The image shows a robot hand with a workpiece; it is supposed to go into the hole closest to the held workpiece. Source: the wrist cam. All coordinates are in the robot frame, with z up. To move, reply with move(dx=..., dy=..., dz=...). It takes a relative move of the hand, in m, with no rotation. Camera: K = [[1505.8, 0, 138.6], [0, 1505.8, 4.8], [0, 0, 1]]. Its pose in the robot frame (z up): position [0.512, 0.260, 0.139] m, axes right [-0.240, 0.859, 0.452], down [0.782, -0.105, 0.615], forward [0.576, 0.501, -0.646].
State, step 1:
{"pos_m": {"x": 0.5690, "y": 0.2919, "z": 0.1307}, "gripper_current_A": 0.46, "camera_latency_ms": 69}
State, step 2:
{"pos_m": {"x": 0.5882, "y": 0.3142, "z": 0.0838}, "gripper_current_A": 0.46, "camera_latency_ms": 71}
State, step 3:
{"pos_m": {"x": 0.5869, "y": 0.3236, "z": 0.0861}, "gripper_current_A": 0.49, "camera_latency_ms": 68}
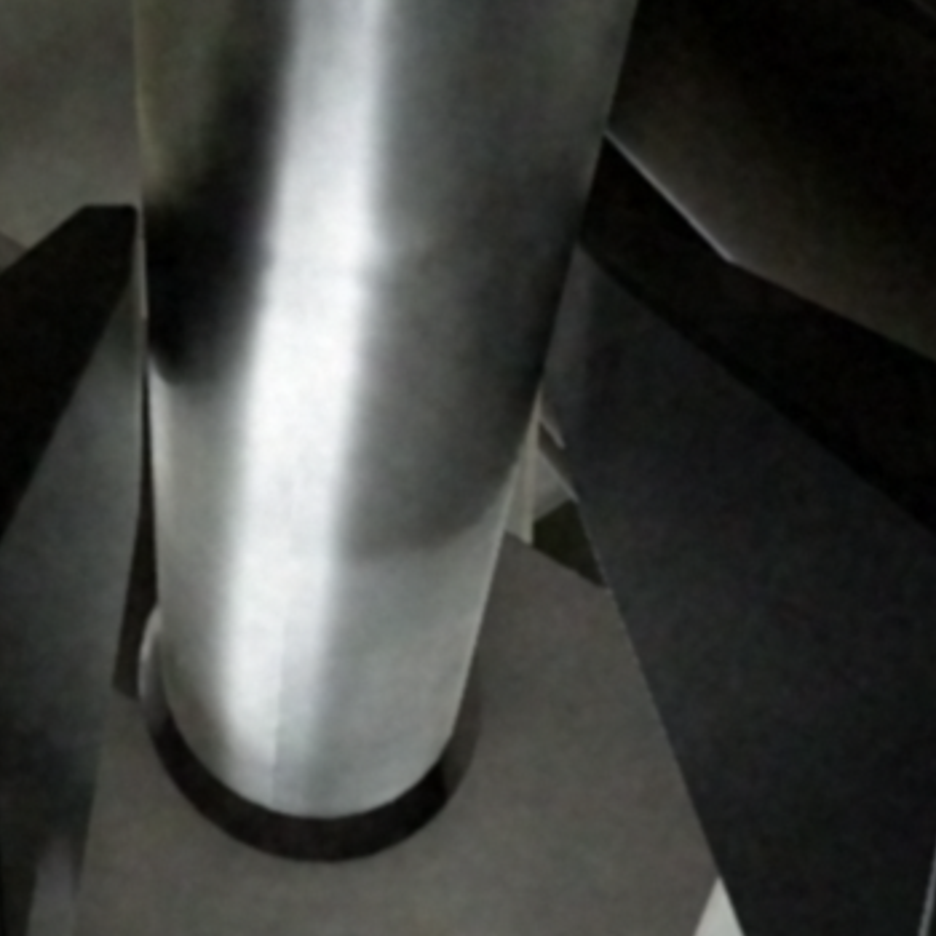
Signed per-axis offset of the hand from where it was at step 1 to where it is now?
{"x": 0.0179, "y": 0.0317, "z": -0.0446}

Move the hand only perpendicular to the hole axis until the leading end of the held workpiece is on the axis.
move(dx=0.0000, dy=-0.0001, dz=0.0003)

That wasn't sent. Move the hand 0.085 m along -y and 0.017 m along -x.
move(dx=-0.0170, dy=-0.0850, dz=0.0000)
